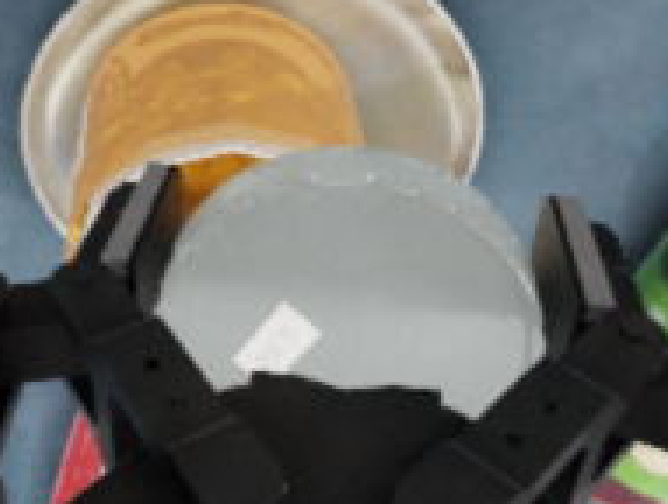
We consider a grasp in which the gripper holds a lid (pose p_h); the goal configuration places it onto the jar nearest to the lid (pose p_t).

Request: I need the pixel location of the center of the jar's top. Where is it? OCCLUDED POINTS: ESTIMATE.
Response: [229, 268]

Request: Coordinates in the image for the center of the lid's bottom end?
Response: [346, 315]

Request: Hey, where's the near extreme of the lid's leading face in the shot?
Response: [340, 144]

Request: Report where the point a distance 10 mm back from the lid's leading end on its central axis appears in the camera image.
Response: [344, 341]

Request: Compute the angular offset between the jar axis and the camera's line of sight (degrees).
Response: 45 degrees

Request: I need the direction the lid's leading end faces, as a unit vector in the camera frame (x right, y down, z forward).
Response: [0.12, -0.40, 0.91]

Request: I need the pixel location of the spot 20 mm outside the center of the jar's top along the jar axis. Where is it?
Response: [231, 328]

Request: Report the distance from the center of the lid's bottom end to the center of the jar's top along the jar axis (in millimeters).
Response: 25.0 mm

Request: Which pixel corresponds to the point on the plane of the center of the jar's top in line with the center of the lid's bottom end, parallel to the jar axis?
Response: [332, 241]

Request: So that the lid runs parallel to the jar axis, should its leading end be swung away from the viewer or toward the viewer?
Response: Toward

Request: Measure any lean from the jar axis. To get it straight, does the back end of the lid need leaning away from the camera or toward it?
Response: Away from the camera

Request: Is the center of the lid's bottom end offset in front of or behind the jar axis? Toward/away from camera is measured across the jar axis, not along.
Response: In front

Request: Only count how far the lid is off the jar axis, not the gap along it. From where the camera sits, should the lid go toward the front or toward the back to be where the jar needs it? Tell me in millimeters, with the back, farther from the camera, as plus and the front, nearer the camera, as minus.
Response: +5.7 mm

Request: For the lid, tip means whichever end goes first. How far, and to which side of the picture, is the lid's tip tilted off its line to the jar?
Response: 9° to the right

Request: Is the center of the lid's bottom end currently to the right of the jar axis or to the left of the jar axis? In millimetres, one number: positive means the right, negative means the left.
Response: +26.8
